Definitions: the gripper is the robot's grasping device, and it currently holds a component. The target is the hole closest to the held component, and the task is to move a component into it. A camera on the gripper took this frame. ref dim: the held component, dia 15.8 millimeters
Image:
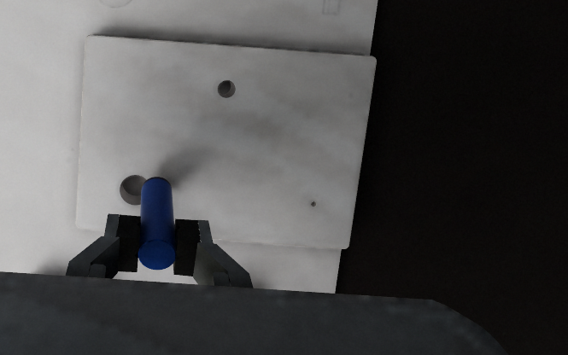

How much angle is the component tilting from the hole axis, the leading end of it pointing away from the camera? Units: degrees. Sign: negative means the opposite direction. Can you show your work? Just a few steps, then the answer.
Leading end at (156, 189)
30 mm back along its center line: (156, 226)
If it were straight, that would be at (156, 212)
The difference has a component of 13.9 px away from the camera
At about 2.11 px/mm, that's 13.9 / 2.11 = 6.6 mm
Its tail end leans asin(6.6 / 30) = 13° that way, so its leading end points toward the camera
Final answer: -13

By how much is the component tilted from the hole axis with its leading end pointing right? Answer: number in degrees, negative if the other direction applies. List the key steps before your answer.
Leading end at (156, 189)
30 mm back along its center line: (156, 226)
If it were straight, that would be at (156, 212)
The difference has a component of 1.7 px right
At about 2.22 px/mm, that's 1.7 / 2.22 = 0.8 mm
Its tail end leans asin(0.8 / 30) = 2° that way, so its leading end points left
Final answer: -2

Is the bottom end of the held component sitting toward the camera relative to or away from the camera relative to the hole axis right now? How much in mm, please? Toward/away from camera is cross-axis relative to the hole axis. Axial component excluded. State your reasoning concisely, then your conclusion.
Leading end at (156, 189), hole at (135, 190)
Gap along the axis ≈ 8.4 mm
Pushed straight in, it lands at (156, 184)
Its miss has a component of 7.9 px toward the camera
Scale that way ≈ 1.78 px/mm
Offset = 7.9 / 1.78 = 4.4 mm
Final answer: toward, 4.4 mm
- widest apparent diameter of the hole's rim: 31 px
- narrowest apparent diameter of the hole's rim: 30 px
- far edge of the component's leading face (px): (155, 202)
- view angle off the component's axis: 33°
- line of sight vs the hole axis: 20°
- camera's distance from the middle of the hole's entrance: 23.3 cm
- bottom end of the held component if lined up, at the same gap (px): (134, 195)
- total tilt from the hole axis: 13°
